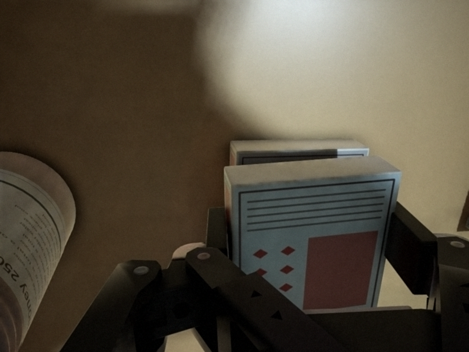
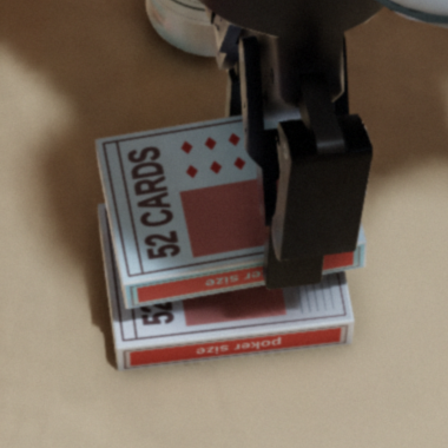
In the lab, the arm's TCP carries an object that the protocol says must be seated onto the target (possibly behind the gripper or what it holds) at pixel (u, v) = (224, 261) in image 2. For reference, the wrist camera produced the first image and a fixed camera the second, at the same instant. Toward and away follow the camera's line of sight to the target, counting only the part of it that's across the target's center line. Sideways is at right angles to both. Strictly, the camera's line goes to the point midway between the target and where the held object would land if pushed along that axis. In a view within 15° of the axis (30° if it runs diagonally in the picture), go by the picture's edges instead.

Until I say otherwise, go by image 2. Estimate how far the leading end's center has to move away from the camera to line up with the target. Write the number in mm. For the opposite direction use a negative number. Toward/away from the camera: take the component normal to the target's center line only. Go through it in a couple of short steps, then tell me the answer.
Image 2: leading end at (230, 216), target at (224, 261)
Image 1: leading end at (297, 252), target at (296, 234)
Let g be the gap along the axis, d the offset away from image 2's camera, and s the offset to the right in image 2
s ≈ 1.9 mm
In image 2 it looks 17.1 mm out along the axis: 0.53 g + 0.85 d = 17.1
In image 1 it looks 6.8 mm out along the axis: 0.58 g - 0.54 d - 0.6 s = 6.8
Solving: g = 20.5 mm, d = 7.3 mm
=> -7.3

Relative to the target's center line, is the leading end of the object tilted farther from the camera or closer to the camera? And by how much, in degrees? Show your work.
If it were straight, the object would be seen about 33° from end-on
It's seen about 33° from end-on
Its back end leans 33 - 33 = 0°
=> 0 degrees

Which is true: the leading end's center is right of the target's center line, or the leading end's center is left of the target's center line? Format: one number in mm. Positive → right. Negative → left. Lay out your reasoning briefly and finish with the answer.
Leading end at (230, 216), target at (224, 261)
Gap along the axis ≈ 20.5 mm
Pushed straight on, it lands at (229, 244)
Its miss has a component of 5.0 px right
Scale that way ≈ 2.62 px/mm
Offset = 5.0 / 2.62 = 1.9 mm
=> +1.9

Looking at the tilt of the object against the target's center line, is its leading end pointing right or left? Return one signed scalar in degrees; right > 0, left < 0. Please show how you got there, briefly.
Leading end at (230, 216)
10 mm back along its center line: (229, 201)
If it were straight, that would be at (230, 201)
The difference has a component of 1.1 px left
At about 2.69 px/mm, that's 1.1 / 2.69 = 0.4 mm
Its back end leans asin(0.4 / 10) = 2° that way, so its leading end points right
=> +2

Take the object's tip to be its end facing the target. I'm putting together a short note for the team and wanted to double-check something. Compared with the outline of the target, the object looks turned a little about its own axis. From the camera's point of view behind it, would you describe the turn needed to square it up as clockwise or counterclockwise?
Clockwise

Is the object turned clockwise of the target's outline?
No.
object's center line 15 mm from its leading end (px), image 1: (308, 273)
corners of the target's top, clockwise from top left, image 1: (235, 150), (371, 147), (345, 301), (230, 312)
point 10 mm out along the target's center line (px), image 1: (303, 245)
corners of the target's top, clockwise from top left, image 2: (96, 202), (328, 177), (355, 321), (115, 349)
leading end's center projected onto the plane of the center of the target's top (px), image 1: (283, 230)

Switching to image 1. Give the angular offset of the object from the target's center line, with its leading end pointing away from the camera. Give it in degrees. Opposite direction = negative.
-2

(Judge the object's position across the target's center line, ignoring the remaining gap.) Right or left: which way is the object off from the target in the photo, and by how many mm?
Left, 4.4 mm
